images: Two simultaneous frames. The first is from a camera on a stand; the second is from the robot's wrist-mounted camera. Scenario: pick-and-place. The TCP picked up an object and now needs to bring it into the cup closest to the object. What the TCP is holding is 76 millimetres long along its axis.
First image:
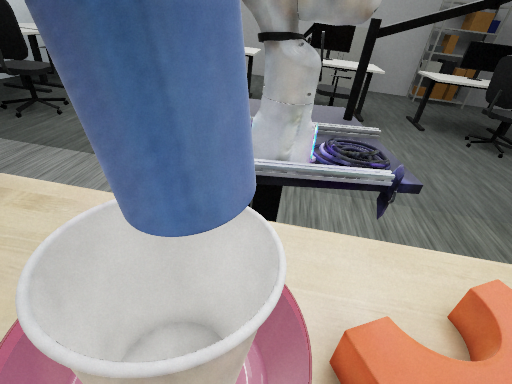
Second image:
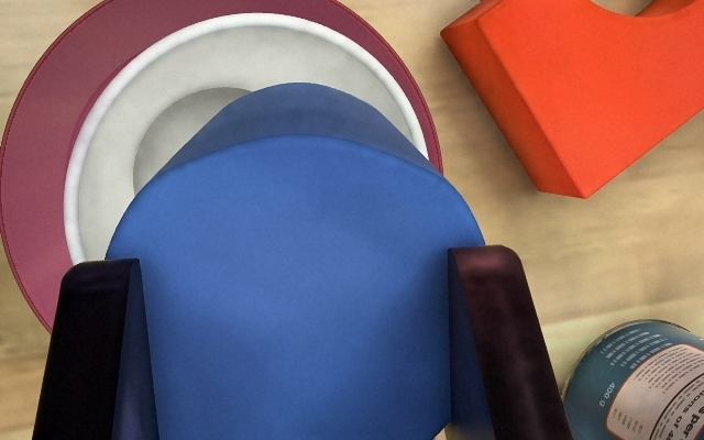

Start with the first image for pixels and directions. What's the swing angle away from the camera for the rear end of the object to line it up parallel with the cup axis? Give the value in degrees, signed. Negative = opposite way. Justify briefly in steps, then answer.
If it were straight, the object would be seen about 57° from end-on
It's seen about 55° from end-on
Its rear end leans 57 - 55 = 2° towards the camera, so its leading end points away from the camera
Answer: +2
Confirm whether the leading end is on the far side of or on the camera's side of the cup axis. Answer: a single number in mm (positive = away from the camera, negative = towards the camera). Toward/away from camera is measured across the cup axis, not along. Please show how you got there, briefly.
Leading end at (191, 191), cup at (168, 249)
Gap along the axis ≈ 21.8 mm
Pushed straight in, it lands at (191, 244)
Its miss has a component of 3.5 px away from the camera
Scale that way ≈ 2.05 px/mm
Offset = 3.5 / 2.05 = 1.7 mm
Answer: +1.7
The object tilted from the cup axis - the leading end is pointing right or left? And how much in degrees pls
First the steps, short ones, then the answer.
Leading end at (191, 191)
30 mm back along its center line: (168, 92)
If it were straight, that would be at (192, 90)
The difference has a component of 24.2 px left
At about 4.2 px/mm, that's 24.2 / 4.2 = 5.8 mm
Its rear end leans asin(5.8 / 30) = 11° that way, so its leading end points right
Answer: 11° right
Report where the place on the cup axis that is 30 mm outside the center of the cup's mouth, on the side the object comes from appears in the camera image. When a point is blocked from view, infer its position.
(164, 170)
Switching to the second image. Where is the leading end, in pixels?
(300, 181)
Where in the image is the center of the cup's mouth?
(256, 199)
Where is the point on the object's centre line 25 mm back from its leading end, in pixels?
(303, 210)
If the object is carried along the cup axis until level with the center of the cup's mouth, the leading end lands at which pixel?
(283, 175)
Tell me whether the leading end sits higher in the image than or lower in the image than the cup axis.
Higher
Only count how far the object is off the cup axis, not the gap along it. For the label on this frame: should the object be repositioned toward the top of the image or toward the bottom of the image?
Bottom
